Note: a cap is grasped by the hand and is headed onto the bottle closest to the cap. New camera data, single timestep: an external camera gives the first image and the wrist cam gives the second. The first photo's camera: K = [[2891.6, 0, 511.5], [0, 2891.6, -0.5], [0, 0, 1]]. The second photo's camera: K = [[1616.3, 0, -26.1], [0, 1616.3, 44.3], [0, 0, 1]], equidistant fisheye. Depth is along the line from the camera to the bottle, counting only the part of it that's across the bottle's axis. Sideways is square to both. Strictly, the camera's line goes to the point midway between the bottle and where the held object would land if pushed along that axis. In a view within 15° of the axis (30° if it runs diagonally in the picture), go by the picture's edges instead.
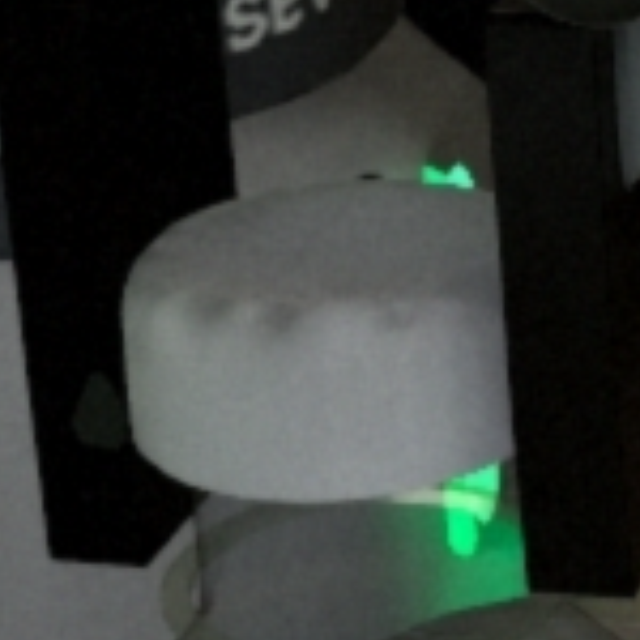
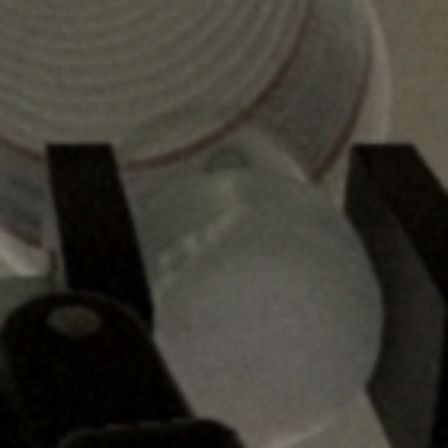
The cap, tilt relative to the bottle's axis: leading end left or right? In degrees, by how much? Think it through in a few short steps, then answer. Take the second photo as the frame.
Leading end at [231, 291]
10 mm back along its center line: [248, 339]
If it were straight, that would be at [249, 340]
The difference has a component of 0.4 px left
At about 10.2 px/mm, that's 0.4 / 10.2 = 0.0 mm
Its tail end leans asin(0.0 / 10) = 0° that way
=> 0 deg

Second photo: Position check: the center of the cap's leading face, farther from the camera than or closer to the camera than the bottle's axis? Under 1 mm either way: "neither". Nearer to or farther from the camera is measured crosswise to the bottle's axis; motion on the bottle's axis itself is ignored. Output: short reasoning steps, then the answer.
The second photo: leading end at [231, 291], bottle at [224, 265]
The first photo: leading end at [351, 410], bottle at [356, 430]
Let g be the gap along the axis, d the offset away from the second photo's camera, and s the offset to the right in the second photo
s ≈ -0.3 mm
In the second photo it looks 2.8 mm out along the axis: 0.5 g + 0.87 d = 2.8
In the first photo it looks 1.4 mm out along the axis: 0.91 g - 0.41 d + 0.01 s = 1.4
Solving: g = 2.4 mm, d = 1.9 mm
=> farther
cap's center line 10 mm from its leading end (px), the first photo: [338, 265]
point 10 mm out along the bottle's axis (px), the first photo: [344, 289]
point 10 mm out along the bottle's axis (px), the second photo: [241, 312]
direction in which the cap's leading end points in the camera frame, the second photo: [-0.02, -0.34, 0.94]
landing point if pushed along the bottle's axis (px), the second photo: [227, 280]
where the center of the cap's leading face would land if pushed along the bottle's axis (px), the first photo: [354, 443]
